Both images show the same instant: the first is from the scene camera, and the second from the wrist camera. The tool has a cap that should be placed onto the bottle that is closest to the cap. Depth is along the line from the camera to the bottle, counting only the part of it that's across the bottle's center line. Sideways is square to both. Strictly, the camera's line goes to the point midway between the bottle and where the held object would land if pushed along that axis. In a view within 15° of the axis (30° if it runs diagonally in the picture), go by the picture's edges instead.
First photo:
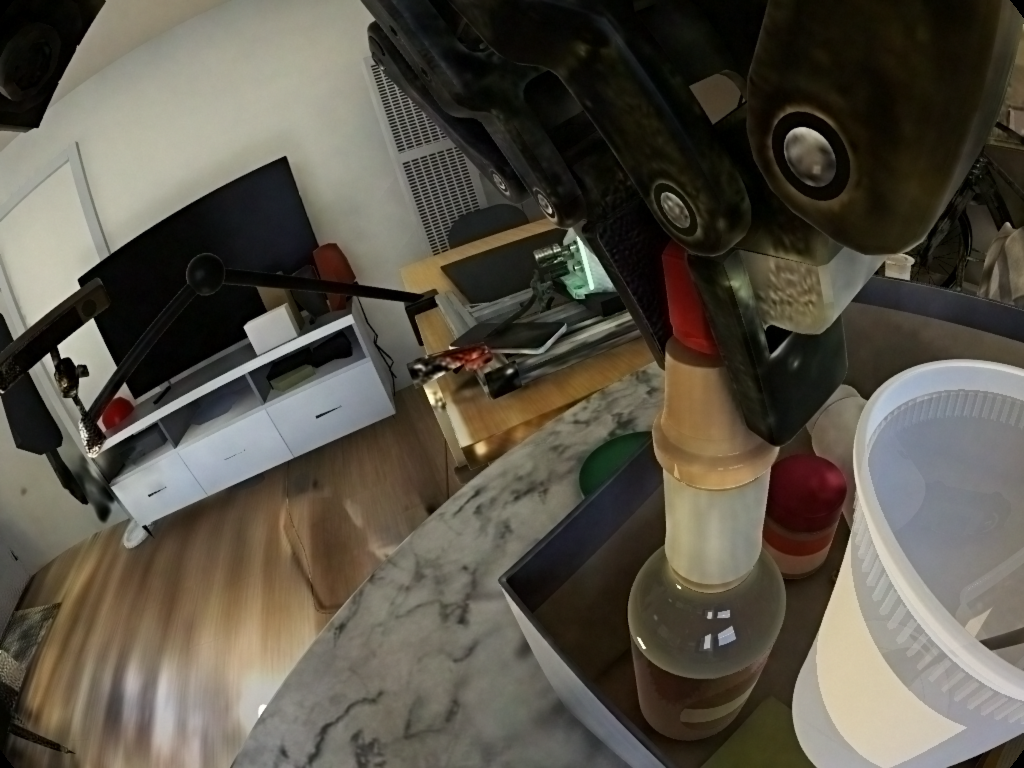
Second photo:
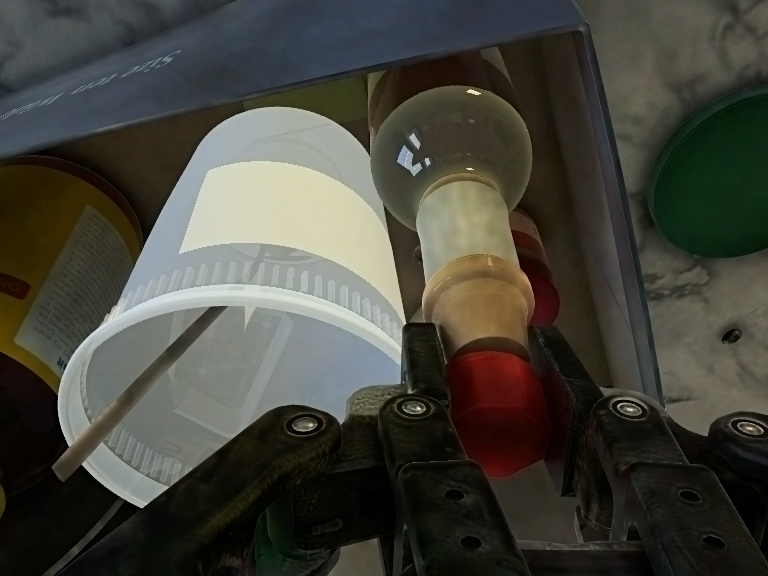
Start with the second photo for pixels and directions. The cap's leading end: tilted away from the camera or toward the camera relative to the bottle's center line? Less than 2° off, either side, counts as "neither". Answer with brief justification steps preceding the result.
If it were straight, the cap would be seen about 48° from end-on
It's seen about 49° from end-on
Its back end leans 49 - 48 = 1° away from the camera, so its leading end points toward the camera
Final answer: neither

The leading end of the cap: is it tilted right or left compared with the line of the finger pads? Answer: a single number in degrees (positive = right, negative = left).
0

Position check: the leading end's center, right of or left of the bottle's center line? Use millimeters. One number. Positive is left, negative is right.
+2.1

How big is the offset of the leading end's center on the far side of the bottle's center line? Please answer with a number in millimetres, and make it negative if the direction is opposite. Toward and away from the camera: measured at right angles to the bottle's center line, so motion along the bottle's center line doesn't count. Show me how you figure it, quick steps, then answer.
The second photo: leading end at x=483, y=388, bottle at x=489, y=366
The first photo: leading end at x=736, y=324, bottle at x=713, y=342
Let g be the gap along the axis, d the offset away from the second photo's camera, and s the offset to the right in the second photo
s ≈ -2.1 mm
In the second photo it looks 4.6 mm out along the axis: 0.73 g + 0.69 d + 0.01 s = 4.6
In the first photo it looks 4.5 mm across the axis (right is positive): 0.59 d - 0.81 s = 4.5
Solving: g = 1.8 mm, d = 4.7 mm
Final answer: +4.7
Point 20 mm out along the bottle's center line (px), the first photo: x=701, y=229
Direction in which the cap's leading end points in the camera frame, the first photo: [0.25, 0.85, 0.46]
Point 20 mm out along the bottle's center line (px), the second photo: x=503, y=440
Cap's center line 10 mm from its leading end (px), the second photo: x=489, y=425
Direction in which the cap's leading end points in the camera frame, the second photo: [-0.02, -0.65, 0.76]
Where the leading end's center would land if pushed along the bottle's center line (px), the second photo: x=482, y=382
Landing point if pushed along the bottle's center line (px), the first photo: x=737, y=334

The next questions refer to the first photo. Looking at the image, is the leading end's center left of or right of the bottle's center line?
Right
